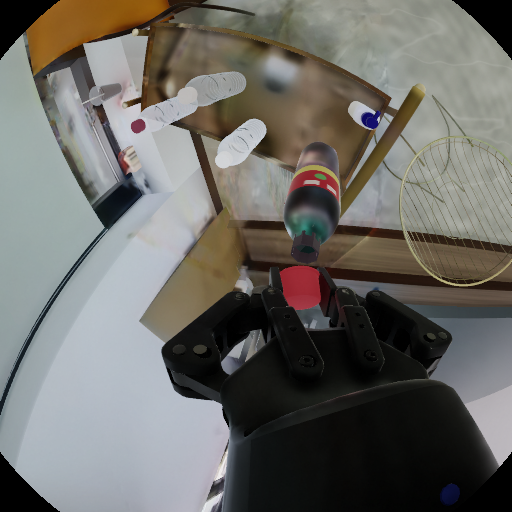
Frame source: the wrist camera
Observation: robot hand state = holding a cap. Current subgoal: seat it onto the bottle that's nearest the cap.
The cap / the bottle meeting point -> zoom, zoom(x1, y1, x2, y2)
zoom(260, 210, 370, 320)
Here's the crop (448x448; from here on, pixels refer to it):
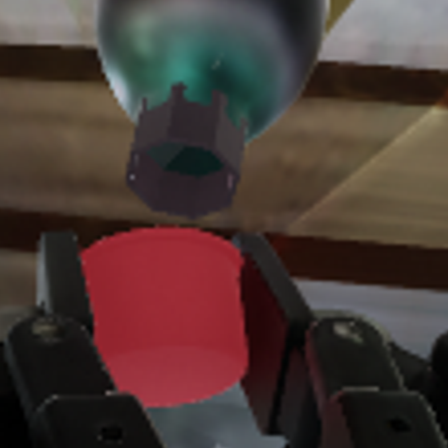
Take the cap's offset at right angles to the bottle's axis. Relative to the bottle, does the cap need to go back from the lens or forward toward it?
Back from the lens, 10.0 mm.
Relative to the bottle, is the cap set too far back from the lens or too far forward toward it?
Too far forward toward the lens, 10.0 mm.
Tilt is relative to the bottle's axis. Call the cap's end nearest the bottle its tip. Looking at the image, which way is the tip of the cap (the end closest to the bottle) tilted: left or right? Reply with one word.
left
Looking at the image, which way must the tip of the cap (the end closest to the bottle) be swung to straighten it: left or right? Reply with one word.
right
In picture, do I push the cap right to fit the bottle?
Yes
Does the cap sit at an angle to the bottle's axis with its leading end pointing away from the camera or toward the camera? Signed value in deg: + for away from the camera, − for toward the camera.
-7
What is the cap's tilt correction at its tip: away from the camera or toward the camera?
The tip needs 7° away from the camera.
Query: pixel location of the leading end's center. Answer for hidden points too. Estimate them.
(155, 273)
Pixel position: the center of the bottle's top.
(181, 180)
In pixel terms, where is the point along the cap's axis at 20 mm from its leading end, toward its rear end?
(162, 373)
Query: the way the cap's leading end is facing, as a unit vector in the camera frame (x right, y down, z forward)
[0.03, -0.82, 0.57]
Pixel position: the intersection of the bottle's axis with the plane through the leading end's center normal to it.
(157, 305)
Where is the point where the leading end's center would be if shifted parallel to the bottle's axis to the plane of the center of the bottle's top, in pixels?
(179, 146)
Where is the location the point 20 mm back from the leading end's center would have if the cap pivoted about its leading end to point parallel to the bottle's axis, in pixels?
(136, 364)
